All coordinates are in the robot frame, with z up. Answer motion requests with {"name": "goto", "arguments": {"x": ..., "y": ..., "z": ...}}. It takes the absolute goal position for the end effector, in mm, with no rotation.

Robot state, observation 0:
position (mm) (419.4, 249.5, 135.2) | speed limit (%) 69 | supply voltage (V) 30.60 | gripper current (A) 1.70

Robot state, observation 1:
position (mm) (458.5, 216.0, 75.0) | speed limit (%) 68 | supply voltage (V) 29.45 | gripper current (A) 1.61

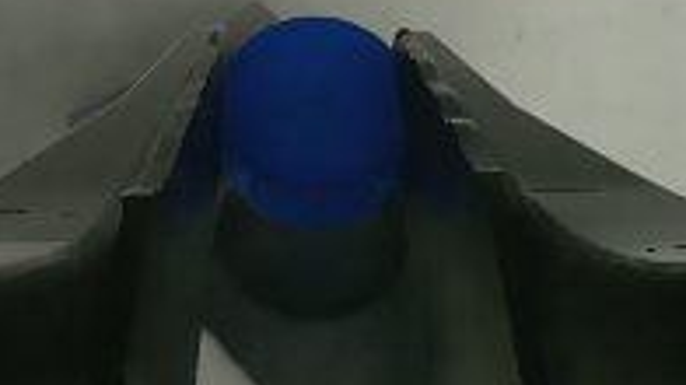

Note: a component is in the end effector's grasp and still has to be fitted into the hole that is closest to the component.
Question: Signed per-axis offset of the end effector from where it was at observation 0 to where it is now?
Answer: (39.1, -33.5, -60.2)
